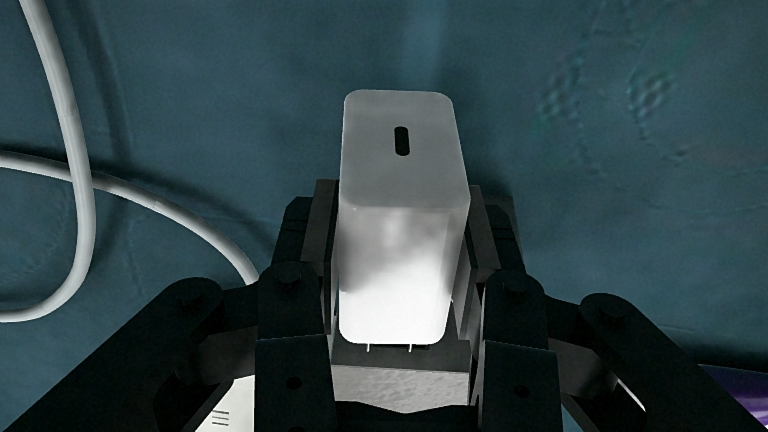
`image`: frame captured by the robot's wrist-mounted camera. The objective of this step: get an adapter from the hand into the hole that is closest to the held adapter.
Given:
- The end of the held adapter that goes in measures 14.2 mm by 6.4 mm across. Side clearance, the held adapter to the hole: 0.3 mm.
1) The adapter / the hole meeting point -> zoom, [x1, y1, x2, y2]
[250, 170, 450, 370]
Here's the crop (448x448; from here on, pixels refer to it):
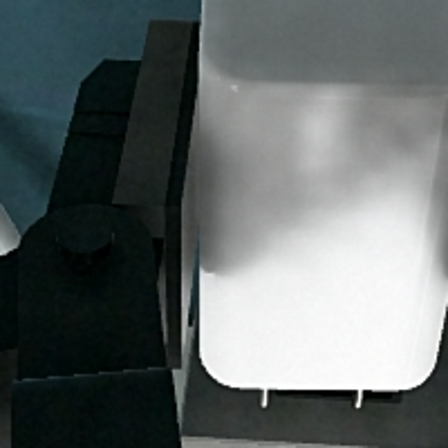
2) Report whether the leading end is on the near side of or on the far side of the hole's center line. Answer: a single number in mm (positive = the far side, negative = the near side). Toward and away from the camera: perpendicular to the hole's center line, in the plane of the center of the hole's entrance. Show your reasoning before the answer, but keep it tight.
Leading end at [309, 389], hole at [339, 375]
Gap along the axis ≈ 1.6 mm
Pushed straight in, it lands at [309, 396]
Its miss has a component of 23.8 px to the near side
Scale that way ≈ 6.0 px/mm
Offset = 23.8 / 6.0 = 4.0 mm
Answer: -4.0
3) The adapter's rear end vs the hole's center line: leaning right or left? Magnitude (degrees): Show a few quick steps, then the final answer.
Leading end at [309, 389]
50 mm back along its center line: [334, 124]
If it were straight, that would be at [325, 124]
The difference has a component of 8.8 px right
At about 9.0 px/mm, that's 8.8 / 9.0 = 1.0 mm
Its rear end leans asin(1.0 / 50) = 1° that way, so its leading end points left
Answer: right, 1°
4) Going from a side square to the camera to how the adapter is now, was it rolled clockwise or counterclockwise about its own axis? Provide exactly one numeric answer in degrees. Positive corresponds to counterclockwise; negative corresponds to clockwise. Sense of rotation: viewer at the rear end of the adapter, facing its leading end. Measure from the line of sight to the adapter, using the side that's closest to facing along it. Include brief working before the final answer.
Across its leading end, its midline runs from [258, 389] to [361, 390]
Square to the camera, that would run from [258, 384] to [361, 394]
So it's rolled about 6° counterclockwise
Answer: 6
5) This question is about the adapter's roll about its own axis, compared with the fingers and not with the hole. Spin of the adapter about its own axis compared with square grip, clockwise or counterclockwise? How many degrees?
counterclockwise, 2°
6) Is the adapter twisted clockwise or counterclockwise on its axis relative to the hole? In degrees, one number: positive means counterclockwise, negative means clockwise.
4
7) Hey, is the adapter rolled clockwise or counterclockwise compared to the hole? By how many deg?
counterclockwise, 4°
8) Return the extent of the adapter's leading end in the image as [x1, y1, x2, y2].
[257, 369, 362, 410]
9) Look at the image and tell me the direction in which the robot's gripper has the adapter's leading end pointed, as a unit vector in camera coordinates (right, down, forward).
[-0.05, 0.74, 0.67]
